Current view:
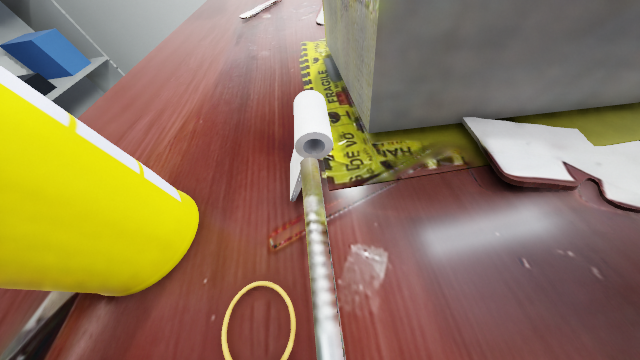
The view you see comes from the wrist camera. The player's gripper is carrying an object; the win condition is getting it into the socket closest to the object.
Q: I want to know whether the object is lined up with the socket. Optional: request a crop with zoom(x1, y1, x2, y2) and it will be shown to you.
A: zoom(220, 80, 360, 220)
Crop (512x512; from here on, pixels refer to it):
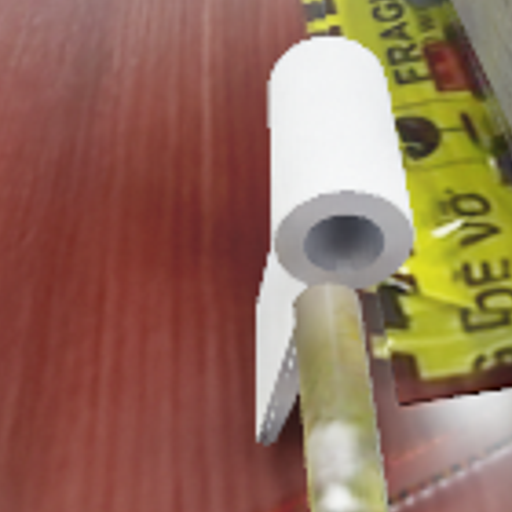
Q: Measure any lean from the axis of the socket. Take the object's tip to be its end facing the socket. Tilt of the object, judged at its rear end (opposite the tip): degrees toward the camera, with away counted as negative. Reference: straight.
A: -6°
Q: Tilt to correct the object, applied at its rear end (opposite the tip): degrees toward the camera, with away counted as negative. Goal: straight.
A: 6°
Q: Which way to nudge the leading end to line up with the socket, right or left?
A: Right
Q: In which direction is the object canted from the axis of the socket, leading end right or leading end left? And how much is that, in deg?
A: Left, 2°
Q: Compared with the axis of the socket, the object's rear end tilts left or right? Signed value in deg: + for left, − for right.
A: -2
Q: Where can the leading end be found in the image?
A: [325, 303]
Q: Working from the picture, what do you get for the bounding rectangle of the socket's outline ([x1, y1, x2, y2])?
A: [303, 214, 384, 272]
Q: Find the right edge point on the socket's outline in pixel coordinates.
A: [385, 241]
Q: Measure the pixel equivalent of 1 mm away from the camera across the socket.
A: 6.0
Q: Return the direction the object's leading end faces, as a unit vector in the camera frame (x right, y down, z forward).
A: [-0.13, -0.87, 0.47]
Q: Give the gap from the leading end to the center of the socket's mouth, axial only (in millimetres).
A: 9 mm
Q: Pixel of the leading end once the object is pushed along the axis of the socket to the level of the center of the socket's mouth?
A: [321, 244]
